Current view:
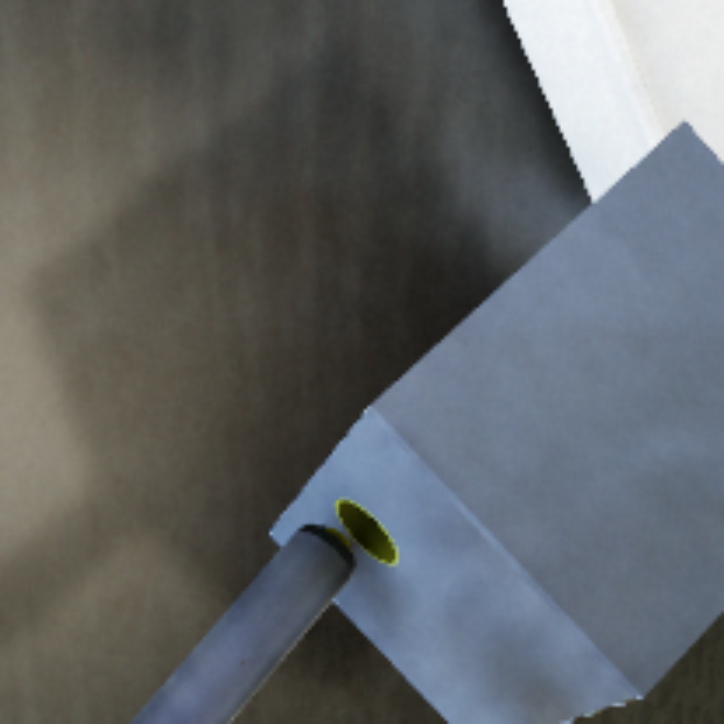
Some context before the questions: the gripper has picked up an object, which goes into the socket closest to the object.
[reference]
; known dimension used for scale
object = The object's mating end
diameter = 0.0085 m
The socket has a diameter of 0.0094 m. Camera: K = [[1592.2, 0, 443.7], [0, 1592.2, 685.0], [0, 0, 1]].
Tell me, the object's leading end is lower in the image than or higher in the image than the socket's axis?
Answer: higher
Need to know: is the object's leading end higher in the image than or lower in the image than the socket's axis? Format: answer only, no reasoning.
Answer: higher
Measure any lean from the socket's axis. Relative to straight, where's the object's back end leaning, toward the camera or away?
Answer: It's leaning toward the camera.
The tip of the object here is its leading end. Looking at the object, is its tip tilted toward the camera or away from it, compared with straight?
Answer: away
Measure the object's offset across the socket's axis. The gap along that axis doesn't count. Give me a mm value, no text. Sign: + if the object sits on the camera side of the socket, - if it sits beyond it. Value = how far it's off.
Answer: -3
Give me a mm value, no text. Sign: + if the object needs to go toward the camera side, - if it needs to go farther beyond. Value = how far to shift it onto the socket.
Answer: 3
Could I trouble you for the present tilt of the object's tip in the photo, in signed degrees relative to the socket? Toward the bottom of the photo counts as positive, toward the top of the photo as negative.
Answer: -6°
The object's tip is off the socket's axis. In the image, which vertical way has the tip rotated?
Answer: Up
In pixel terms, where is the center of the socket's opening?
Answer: (366, 532)
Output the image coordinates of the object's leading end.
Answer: (339, 535)
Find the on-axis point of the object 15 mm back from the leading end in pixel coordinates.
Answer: (262, 626)
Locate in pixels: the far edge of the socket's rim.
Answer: (356, 541)
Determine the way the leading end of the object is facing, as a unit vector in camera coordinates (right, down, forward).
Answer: [0.56, -0.73, 0.39]
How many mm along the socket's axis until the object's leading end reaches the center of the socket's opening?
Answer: 2 mm
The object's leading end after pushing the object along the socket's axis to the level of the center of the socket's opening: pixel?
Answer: (350, 525)
